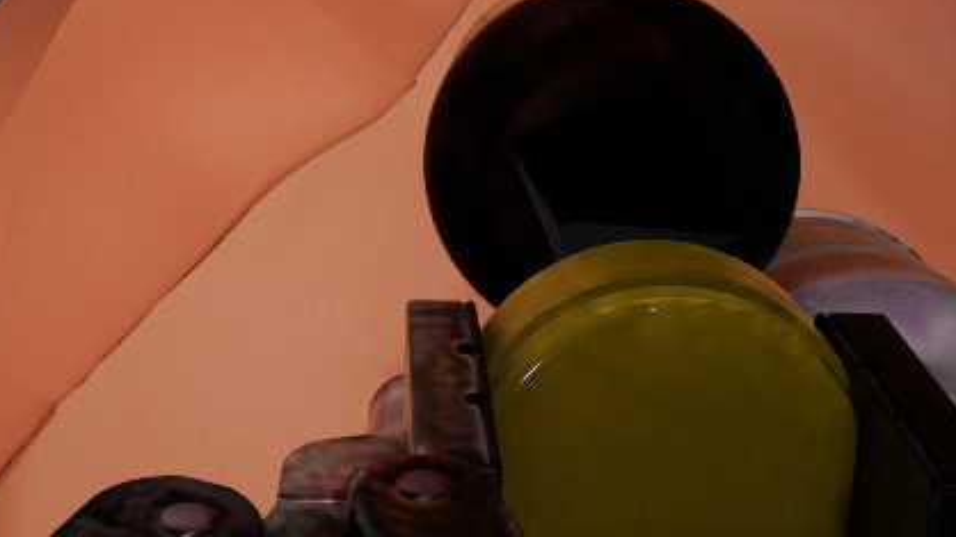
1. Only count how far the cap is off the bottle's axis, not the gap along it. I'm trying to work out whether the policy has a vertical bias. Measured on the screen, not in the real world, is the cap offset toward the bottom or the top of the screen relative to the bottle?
Bottom
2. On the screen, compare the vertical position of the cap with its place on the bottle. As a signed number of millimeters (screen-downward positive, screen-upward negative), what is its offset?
+21.3 mm
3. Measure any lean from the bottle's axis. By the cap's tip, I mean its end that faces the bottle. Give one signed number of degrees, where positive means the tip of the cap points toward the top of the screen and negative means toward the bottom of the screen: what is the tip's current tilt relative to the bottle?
11.7
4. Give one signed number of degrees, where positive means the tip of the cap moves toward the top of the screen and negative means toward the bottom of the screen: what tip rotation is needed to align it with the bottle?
-11.7
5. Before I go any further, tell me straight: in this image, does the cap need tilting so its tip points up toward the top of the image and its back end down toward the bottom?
No
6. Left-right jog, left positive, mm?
0.6 mm
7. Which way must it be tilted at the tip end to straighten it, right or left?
right
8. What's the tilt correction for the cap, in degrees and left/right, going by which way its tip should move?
4.5° right
